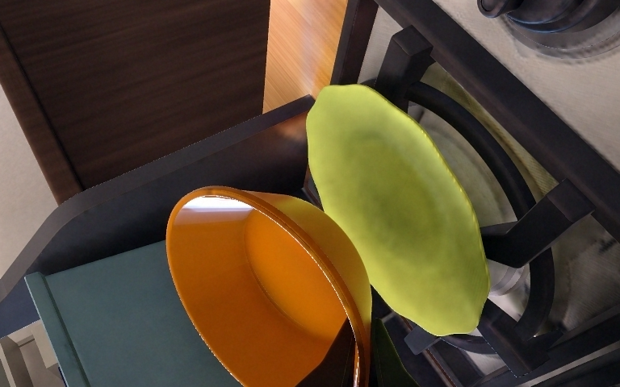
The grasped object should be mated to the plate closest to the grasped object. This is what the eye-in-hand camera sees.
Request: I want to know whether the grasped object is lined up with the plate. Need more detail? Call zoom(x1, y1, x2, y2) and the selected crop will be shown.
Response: zoom(190, 7, 570, 387)
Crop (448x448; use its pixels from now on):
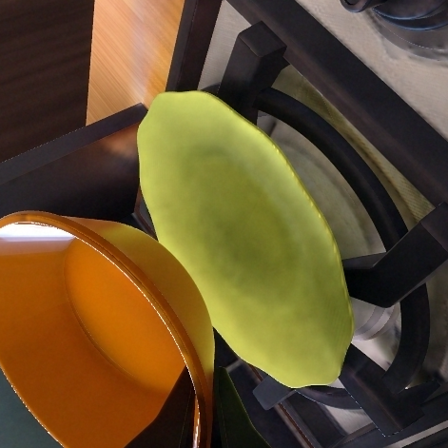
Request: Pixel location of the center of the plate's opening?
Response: (224, 246)
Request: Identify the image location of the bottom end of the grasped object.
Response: (137, 306)
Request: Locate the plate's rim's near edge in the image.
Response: (290, 208)
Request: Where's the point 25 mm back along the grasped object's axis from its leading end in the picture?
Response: (77, 355)
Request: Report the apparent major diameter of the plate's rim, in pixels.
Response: 259 px
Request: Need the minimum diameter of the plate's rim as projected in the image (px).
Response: 126 px
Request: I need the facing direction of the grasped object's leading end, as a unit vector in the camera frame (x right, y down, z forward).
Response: [0.60, -0.41, 0.68]
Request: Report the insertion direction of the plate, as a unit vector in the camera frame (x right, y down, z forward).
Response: [0.83, -0.41, 0.39]
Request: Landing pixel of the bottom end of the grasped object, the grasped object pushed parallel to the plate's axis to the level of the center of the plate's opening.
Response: (233, 252)
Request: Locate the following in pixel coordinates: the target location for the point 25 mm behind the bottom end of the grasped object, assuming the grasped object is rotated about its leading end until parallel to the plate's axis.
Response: (60, 349)
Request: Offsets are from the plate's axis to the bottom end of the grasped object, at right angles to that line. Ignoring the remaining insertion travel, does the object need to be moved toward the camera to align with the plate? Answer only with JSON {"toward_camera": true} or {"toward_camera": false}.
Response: {"toward_camera": false}
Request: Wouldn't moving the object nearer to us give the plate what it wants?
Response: No
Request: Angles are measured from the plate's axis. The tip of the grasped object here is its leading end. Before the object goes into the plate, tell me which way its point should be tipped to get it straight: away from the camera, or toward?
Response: Toward
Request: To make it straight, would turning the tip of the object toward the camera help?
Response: Yes
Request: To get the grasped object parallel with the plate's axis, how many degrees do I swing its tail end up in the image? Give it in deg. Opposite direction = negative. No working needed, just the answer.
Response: 8.3
